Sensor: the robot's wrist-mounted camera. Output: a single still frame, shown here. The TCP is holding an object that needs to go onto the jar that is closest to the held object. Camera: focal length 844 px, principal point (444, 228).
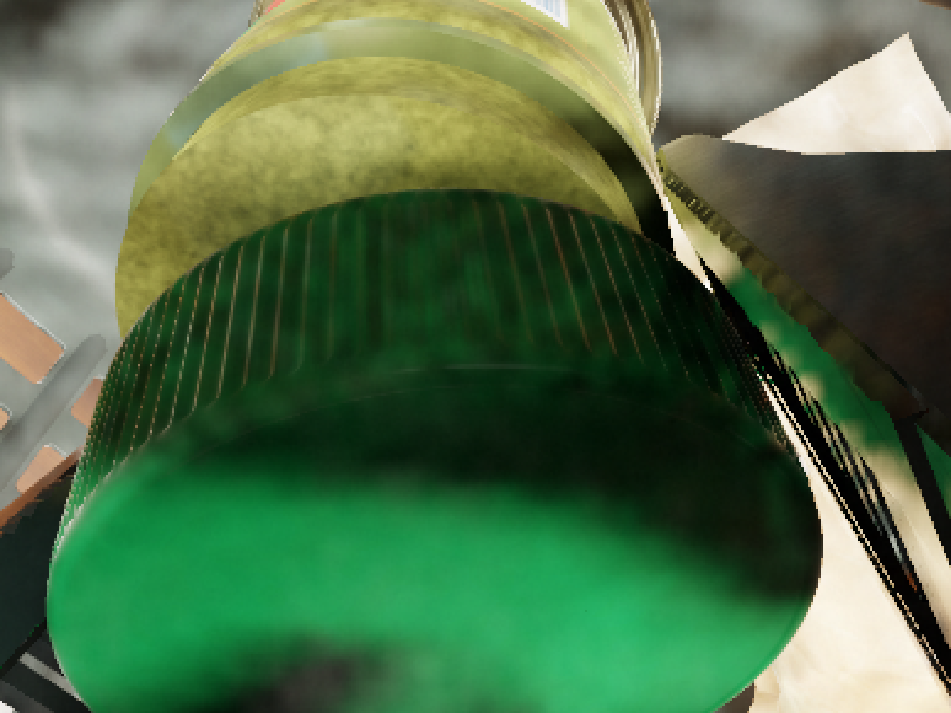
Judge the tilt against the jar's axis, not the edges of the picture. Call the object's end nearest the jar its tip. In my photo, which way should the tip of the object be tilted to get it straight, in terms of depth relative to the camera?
Away from the camera
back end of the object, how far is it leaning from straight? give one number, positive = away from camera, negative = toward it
+4°
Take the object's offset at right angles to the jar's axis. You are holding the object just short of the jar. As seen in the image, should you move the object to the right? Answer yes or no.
No
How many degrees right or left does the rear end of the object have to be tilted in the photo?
11° left.
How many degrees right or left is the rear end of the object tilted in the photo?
11° right.
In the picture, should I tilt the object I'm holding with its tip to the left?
No
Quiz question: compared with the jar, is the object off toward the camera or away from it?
Away from it
